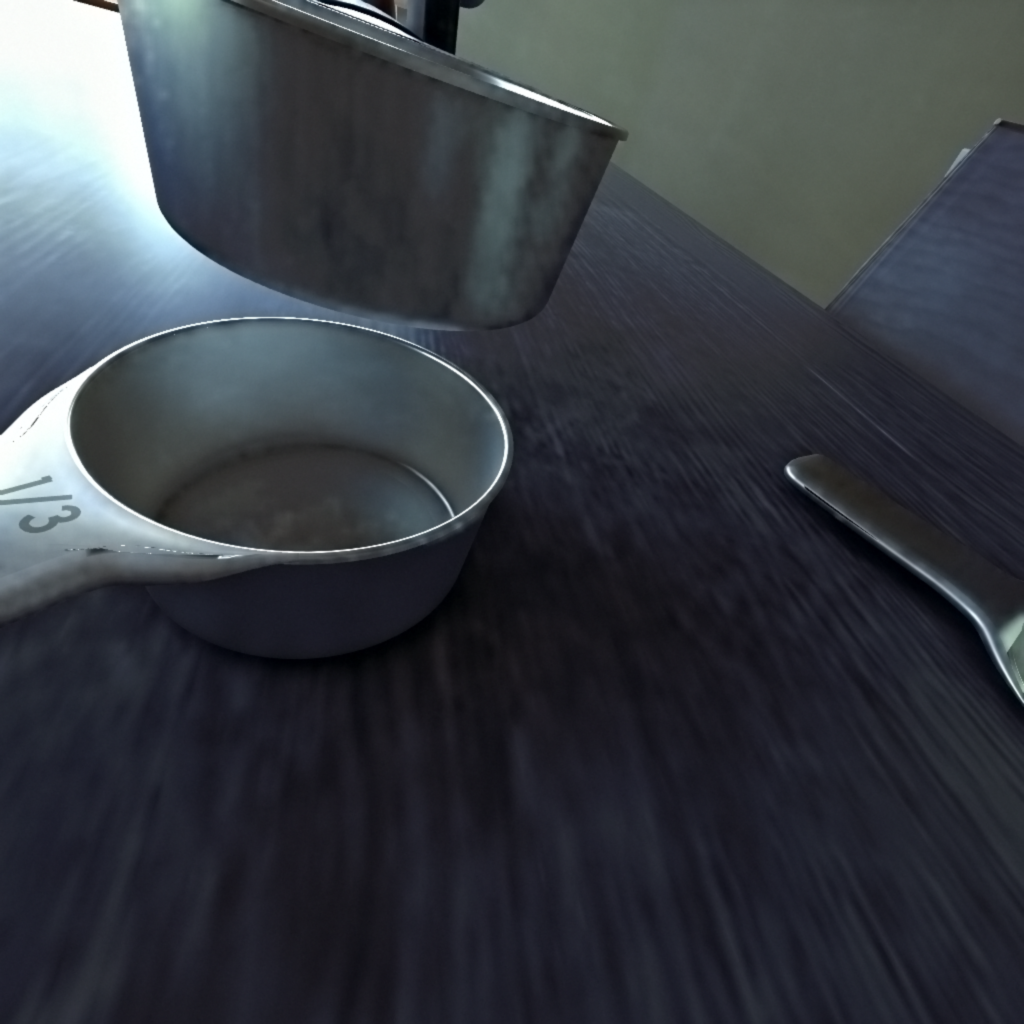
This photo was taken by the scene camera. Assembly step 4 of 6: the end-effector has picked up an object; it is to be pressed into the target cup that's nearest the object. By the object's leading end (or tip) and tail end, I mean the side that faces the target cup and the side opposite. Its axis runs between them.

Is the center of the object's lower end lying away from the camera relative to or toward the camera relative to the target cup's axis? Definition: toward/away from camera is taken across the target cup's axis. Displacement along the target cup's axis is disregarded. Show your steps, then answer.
Leading end at (374, 250), target cup at (316, 407)
Gap along the axis ≈ 22.6 mm
Pushed straight in, it lands at (366, 382)
Its miss has a component of 29.2 px away from the camera
Scale that way ≈ 3.1 px/mm
Offset = 29.2 / 3.1 = 9.4 mm
Answer: away
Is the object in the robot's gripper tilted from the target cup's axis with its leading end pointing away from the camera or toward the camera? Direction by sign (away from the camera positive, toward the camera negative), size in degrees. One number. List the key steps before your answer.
Leading end at (374, 250)
20 mm back along its center line: (394, 89)
If it were straight, that would be at (383, 86)
The difference has a component of 0.2 px away from the camera
At about 1.05 px/mm, that's 0.2 / 1.05 = 0.2 mm
Its tail end leans asin(0.2 / 20) = 1° that way, so its leading end points toward the camera
Answer: -1
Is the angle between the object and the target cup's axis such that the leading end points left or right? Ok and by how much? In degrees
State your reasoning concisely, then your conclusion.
Leading end at (374, 250)
20 mm back along its center line: (394, 89)
If it were straight, that would be at (383, 86)
The difference has a component of 11.2 px right
At about 8.25 px/mm, that's 11.2 / 8.25 = 1.4 mm
Its tail end leans asin(1.4 / 20) = 4° that way, so its leading end points left
Answer: left, 4°
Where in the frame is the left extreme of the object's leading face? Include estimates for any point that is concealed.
(164, 199)
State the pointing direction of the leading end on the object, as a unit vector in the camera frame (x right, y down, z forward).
[-0.29, 0.73, 0.61]
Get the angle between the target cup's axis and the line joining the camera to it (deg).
57°
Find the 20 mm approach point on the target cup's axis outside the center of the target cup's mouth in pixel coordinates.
(315, 283)
